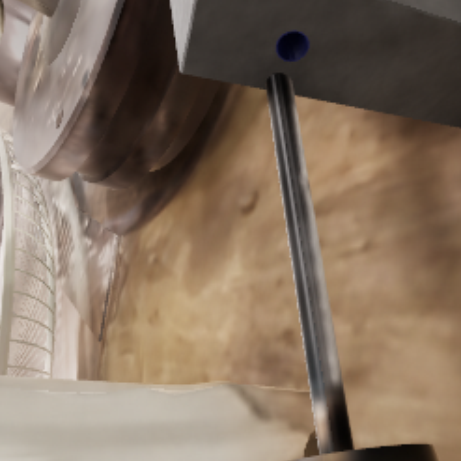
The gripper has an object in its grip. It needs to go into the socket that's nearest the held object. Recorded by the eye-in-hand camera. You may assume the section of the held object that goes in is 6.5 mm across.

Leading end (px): (278, 81)
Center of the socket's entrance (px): (292, 46)
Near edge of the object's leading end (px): (275, 70)
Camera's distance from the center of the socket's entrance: 14.0 cm
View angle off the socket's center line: 40°
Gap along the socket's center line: 0.54 cm
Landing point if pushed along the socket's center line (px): (274, 65)
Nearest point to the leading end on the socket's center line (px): (296, 63)
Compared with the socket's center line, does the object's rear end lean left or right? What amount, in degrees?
3° left
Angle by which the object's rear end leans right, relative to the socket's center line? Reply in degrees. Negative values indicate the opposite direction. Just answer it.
-3
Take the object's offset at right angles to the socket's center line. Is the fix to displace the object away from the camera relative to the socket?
No
